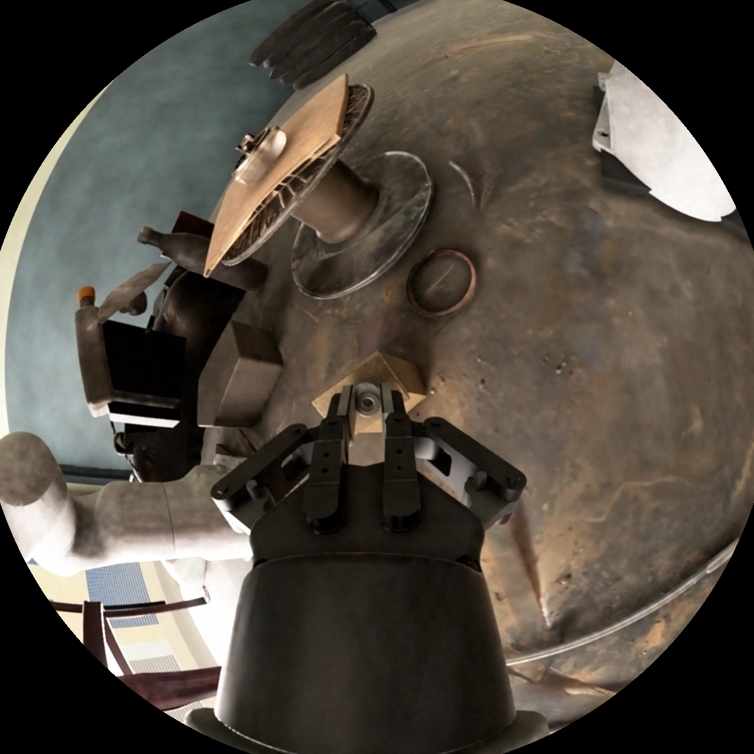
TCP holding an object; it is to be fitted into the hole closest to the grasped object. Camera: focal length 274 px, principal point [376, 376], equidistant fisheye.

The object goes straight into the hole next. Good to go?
No. Tilt the object's rear end 7 degrees away from the viewer, pivoting on its leading end. Then slide it straight in.

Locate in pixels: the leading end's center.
[367, 400]

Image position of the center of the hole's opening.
[365, 398]

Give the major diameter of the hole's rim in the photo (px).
32

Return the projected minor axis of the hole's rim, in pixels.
30

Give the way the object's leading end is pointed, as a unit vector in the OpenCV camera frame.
[0.00, -0.13, 0.99]

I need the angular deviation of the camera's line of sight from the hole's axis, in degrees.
20

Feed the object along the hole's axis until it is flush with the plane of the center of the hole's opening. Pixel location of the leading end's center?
[368, 398]

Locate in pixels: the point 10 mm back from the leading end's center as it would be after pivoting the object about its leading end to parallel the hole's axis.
[367, 406]

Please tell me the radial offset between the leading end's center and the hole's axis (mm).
2
